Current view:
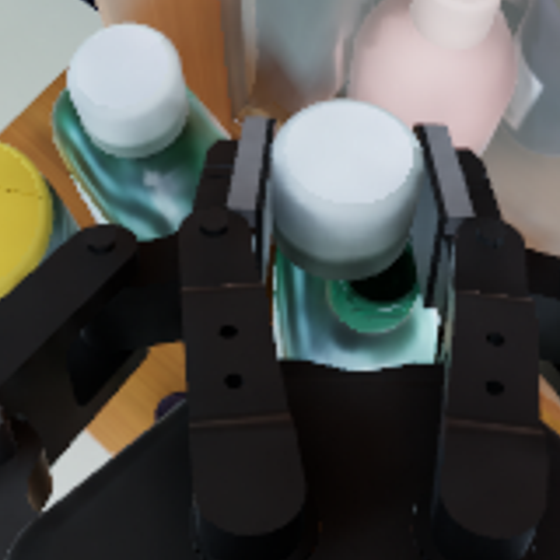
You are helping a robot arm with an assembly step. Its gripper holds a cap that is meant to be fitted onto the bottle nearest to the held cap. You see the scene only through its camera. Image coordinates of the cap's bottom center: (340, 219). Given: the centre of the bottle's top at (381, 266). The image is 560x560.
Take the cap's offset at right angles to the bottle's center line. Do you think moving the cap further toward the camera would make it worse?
No
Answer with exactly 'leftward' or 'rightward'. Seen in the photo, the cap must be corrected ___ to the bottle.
rightward
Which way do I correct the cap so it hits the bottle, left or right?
right
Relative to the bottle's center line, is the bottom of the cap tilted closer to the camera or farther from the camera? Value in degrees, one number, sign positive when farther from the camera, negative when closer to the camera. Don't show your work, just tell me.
-12
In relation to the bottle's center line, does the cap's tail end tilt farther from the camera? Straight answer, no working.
Yes
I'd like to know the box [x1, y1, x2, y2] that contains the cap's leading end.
[269, 163, 410, 281]
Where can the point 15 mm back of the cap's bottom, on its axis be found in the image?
(345, 178)
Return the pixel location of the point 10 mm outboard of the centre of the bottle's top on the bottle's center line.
(387, 252)
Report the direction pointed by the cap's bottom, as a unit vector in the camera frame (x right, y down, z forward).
[0.00, 0.60, 0.80]
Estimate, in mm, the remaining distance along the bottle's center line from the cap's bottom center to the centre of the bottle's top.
Can't tell exactly from this far: roughly 7 to 27 mm. A closer look would settle it.
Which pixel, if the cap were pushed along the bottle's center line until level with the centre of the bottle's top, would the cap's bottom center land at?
(335, 244)
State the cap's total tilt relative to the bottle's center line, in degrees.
12
